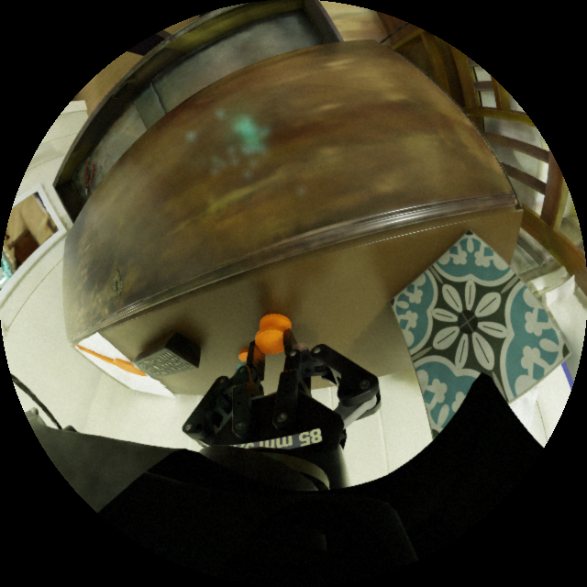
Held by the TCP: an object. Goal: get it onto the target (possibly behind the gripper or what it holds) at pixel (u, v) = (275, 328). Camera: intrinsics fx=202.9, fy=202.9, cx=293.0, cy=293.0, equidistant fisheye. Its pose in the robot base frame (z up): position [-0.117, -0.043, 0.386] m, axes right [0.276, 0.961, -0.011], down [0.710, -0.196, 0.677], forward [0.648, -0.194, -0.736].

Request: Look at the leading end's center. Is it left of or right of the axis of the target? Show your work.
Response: Leading end at (271, 338), target at (275, 328)
Gap along the axis ≈ 12.3 mm
Pushed straight on, it lands at (272, 328)
Its miss has a component of 2.5 px left
Scale that way ≈ 0.99 px/mm
Offset = 2.5 / 0.99 = 2.5 mm
So: left
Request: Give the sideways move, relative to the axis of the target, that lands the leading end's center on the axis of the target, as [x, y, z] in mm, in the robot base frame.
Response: [1.3, 2.1, 0.0]
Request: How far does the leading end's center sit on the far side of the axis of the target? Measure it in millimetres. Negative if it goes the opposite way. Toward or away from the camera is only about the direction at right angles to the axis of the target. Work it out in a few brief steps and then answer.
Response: Leading end at (271, 338), target at (275, 328)
Gap along the axis ≈ 12.3 mm
Pushed straight on, it lands at (272, 328)
Its miss has a component of 0.2 px toward the camera
Scale that way ≈ 0.6 px/mm
Offset = 0.2 / 0.6 = 0.3 mm
So: -0.3
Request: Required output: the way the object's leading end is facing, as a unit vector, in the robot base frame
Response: [0.18, -0.19, -0.97]
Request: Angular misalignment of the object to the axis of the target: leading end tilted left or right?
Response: left
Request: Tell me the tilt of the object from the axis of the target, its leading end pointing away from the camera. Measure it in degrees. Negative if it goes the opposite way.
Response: +14
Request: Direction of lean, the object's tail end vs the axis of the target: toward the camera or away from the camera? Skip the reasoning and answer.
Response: toward
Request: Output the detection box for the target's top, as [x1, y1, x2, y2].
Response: [259, 318, 291, 337]
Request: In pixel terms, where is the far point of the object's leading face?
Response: (271, 349)
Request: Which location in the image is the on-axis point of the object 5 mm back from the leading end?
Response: (271, 341)
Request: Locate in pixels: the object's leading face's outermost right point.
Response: (288, 338)
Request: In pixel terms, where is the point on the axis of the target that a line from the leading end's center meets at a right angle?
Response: (274, 338)
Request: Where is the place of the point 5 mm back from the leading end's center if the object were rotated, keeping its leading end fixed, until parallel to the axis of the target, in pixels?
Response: (271, 342)
